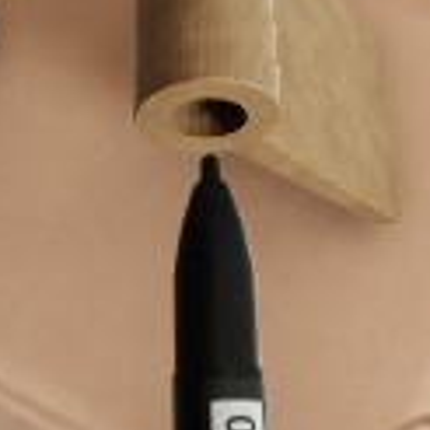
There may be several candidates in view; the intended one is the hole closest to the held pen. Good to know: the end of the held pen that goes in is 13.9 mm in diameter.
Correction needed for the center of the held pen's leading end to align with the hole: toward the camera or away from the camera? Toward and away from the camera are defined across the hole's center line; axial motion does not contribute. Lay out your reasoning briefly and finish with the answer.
Leading end at (209, 151), hole at (208, 118)
Gap along the axis ≈ 11.0 mm
Pushed straight in, it lands at (207, 97)
Its miss has a component of 21.4 px toward the camera
Scale that way ≈ 2.73 px/mm
Offset = 21.4 / 2.73 = 7.8 mm
=> away

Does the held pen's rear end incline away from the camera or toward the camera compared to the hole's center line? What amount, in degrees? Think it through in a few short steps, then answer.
If it were straight, the held pen would be seen about 62° from end-on
It's seen about 70° from end-on
Its rear end leans 70 - 62 = 8° away from the camera, so its leading end points toward the camera
=> away, 8°
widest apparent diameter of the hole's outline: 80 px
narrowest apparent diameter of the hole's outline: 40 px
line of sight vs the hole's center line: 60°
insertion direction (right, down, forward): [-0.06, -0.80, 0.60]
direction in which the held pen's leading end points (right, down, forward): [-0.06, -0.88, 0.48]
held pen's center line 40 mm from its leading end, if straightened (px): (218, 379)
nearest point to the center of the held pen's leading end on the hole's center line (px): (210, 171)
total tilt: 8°
